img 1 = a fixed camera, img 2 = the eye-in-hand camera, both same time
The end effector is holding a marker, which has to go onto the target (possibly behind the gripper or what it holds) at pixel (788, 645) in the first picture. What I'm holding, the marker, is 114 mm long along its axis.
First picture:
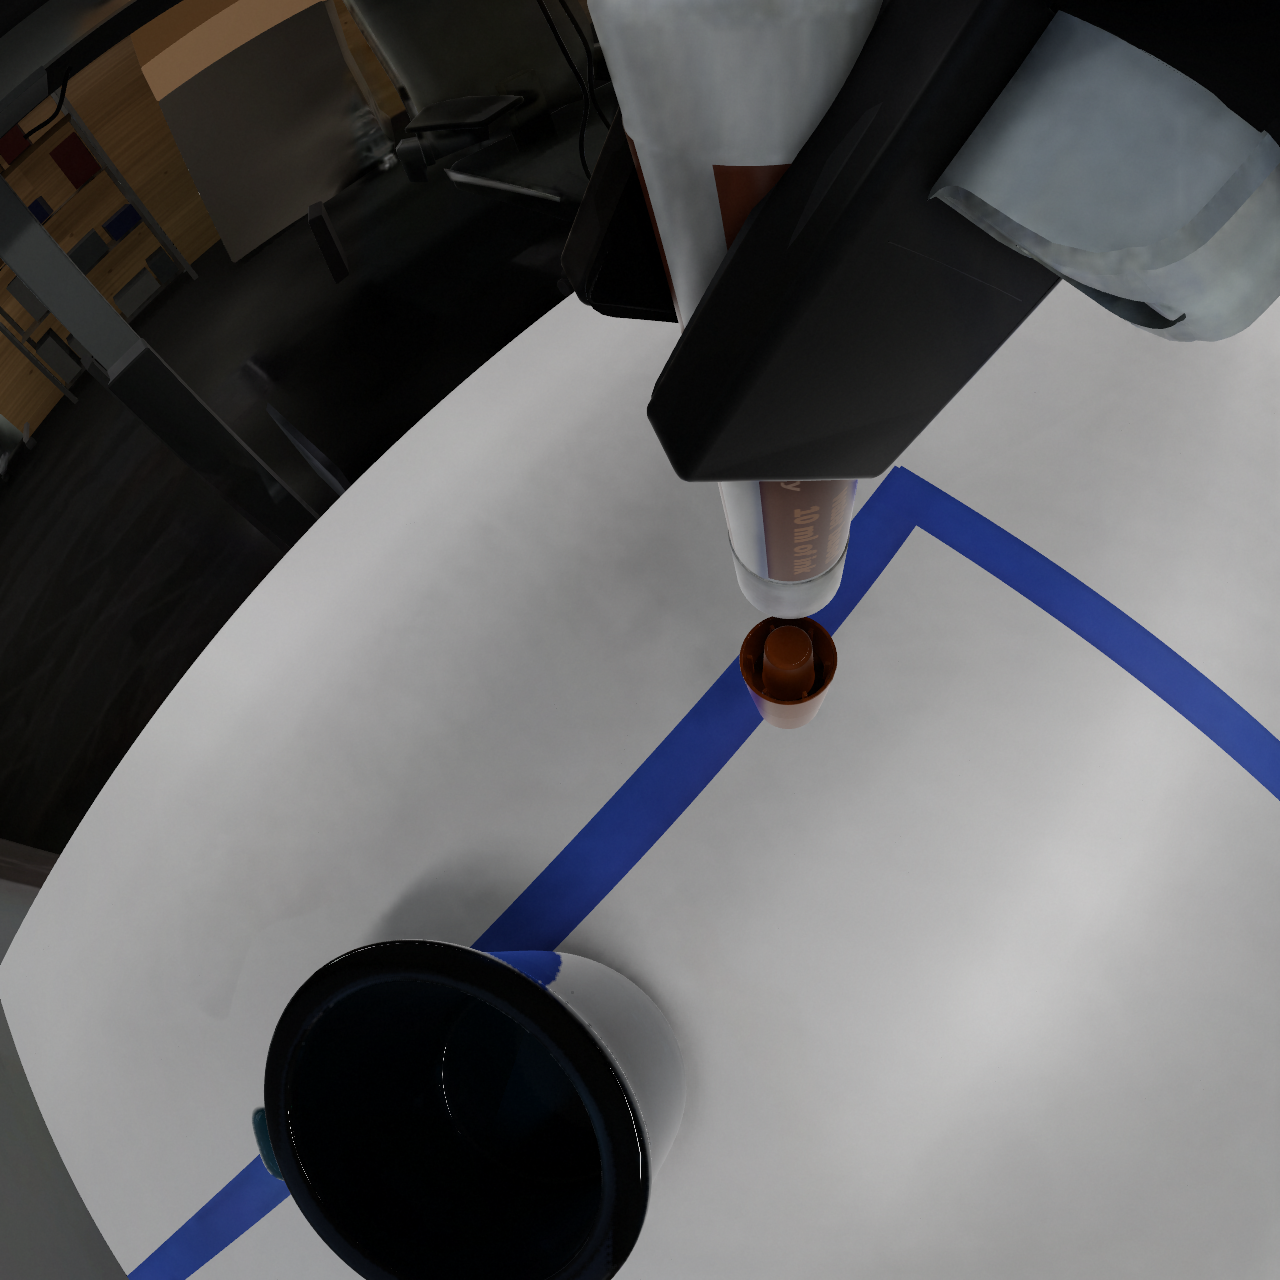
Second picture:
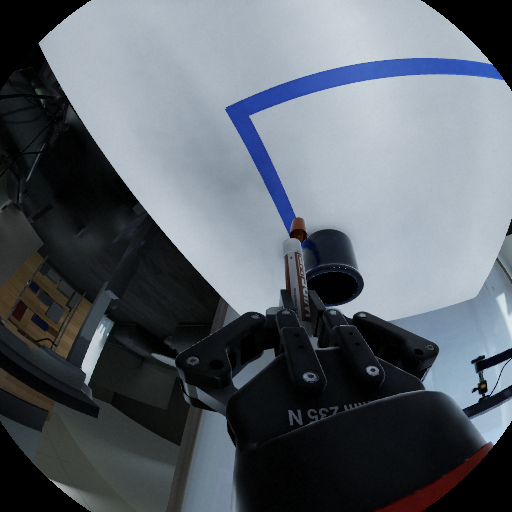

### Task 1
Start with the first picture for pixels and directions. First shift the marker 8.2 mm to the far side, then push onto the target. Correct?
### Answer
Not yet. That move goes the wrong way. Swing the marker's back end 9 degrees to the far side, pivoting on its leading end. Shift the marker 8.2 mm to the near side. Then push it straight on.
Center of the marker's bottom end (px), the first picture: (789, 569)
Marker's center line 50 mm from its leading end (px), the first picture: (783, 383)
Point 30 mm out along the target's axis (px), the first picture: (786, 558)
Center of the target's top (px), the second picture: (298, 239)
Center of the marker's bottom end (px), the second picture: (291, 244)
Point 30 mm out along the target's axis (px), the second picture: (297, 260)
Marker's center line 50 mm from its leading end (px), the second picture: (296, 289)
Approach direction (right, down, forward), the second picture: [0.16, -0.71, 0.68]
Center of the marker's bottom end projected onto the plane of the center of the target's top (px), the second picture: (291, 235)
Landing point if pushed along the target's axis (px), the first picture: (789, 605)
